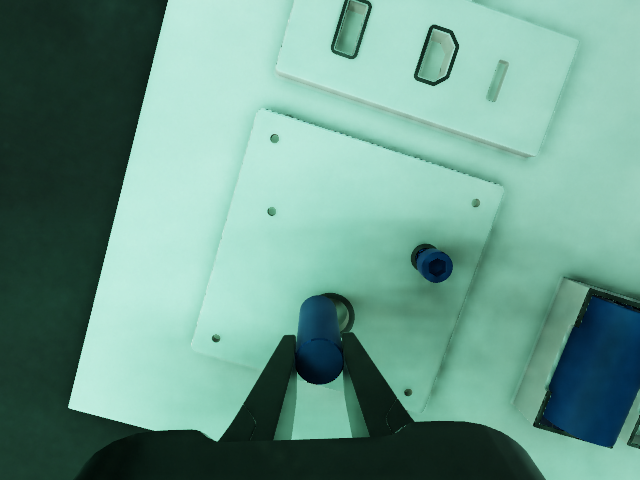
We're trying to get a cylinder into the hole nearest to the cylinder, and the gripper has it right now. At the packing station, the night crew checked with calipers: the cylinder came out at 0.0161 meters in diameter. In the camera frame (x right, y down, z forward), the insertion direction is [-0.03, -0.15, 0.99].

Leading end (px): (318, 312)
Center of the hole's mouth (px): (329, 317)
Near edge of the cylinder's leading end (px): (315, 295)
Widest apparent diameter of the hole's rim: 39 px
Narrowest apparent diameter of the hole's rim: 37 px
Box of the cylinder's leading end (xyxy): [299, 294, 336, 330]
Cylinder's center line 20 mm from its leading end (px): (318, 329)
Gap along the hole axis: 3.1 mm
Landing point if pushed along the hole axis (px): (317, 310)
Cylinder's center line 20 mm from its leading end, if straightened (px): (319, 329)
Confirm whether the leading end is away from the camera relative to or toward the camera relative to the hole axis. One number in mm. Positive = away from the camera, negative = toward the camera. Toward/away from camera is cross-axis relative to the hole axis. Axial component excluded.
-3.7
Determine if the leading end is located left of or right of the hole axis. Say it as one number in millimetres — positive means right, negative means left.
-4.8
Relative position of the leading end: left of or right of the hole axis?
Left
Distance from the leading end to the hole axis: 6.0 mm
